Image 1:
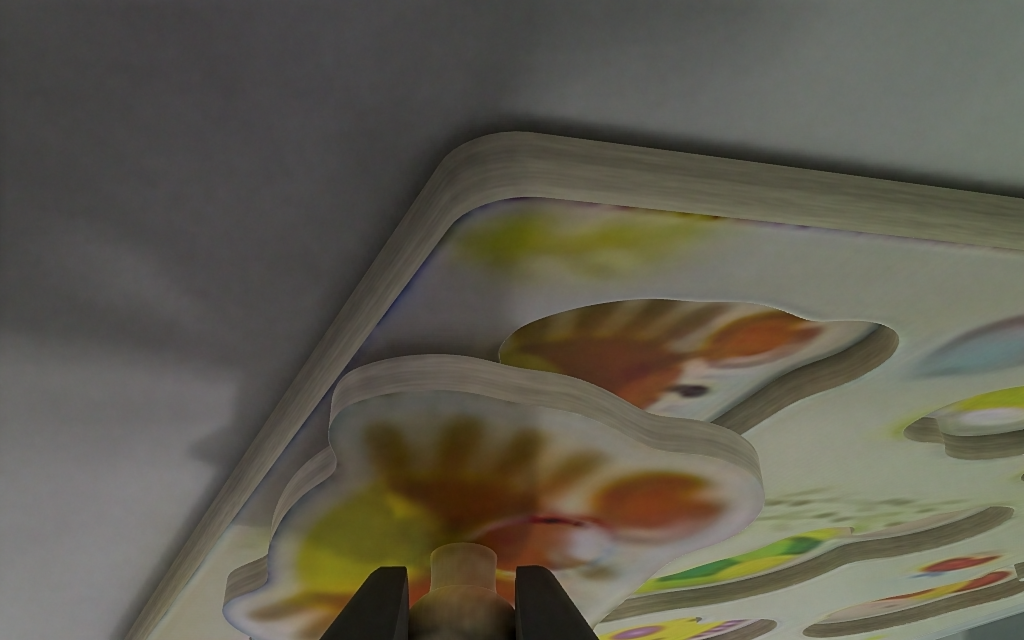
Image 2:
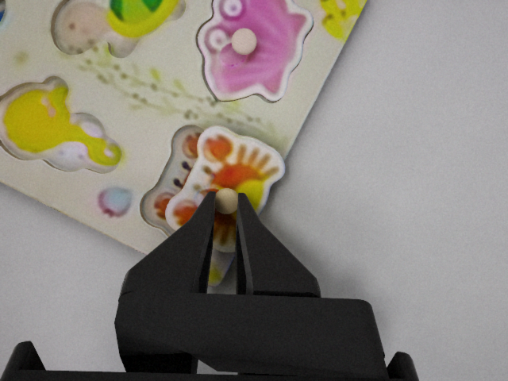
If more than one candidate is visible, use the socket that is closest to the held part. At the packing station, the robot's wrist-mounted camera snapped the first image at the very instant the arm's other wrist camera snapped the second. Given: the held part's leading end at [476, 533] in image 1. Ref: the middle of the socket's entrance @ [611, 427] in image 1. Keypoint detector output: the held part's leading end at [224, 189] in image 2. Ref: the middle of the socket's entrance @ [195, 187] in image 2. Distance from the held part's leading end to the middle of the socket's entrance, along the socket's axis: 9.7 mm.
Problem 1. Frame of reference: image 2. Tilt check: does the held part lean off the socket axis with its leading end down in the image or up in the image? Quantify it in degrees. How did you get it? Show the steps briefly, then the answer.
Leading end at [224, 189]
10 mm back along its center line: [224, 196]
If it were straight, that would be at [221, 191]
The difference has a component of 5.2 px down in the image
At about 2.16 px/mm, that's 5.2 / 2.16 = 2.4 mm
Its tail end leans asin(2.4 / 10) = 14° that way, so its leading end points up in the image
=> up, 14°
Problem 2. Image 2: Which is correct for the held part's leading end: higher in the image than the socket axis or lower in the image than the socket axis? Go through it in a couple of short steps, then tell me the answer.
Leading end at [224, 189], socket at [195, 187]
Gap along the axis ≈ 9.7 mm
Pushed straight in, it lands at [226, 188]
Its miss has a component of 1.2 px down in the image
Scale that way ≈ 1.96 px/mm
Offset = 1.2 / 1.96 = 0.6 mm
=> lower
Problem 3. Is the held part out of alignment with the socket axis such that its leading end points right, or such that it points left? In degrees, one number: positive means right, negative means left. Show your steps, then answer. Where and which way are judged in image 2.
Leading end at [224, 189]
10 mm back along its center line: [224, 196]
If it were straight, that would be at [221, 191]
The difference has a component of 2.6 px right
At about 2.16 px/mm, that's 2.6 / 2.16 = 1.2 mm
Its tail end leans asin(1.2 / 10) = 7° that way, so its leading end points left
=> -7
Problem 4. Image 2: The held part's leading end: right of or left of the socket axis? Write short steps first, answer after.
Leading end at [224, 189], socket at [195, 187]
Gap along the axis ≈ 9.7 mm
Pushed straight in, it lands at [226, 188]
Its miss has a component of 31.4 px right
Scale that way ≈ 1.95 px/mm
Offset = 31.4 / 1.95 = 16.1 mm
=> right
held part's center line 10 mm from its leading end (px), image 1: [475, 622]
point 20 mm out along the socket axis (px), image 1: [645, 609]
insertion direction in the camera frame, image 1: [-0.14, -0.90, 0.42]
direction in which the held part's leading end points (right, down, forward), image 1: [-0.01, -0.78, 0.62]
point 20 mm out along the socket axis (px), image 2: [186, 189]
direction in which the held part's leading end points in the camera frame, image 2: [-0.07, -0.29, 0.95]
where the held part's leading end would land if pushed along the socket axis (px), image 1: [465, 446]
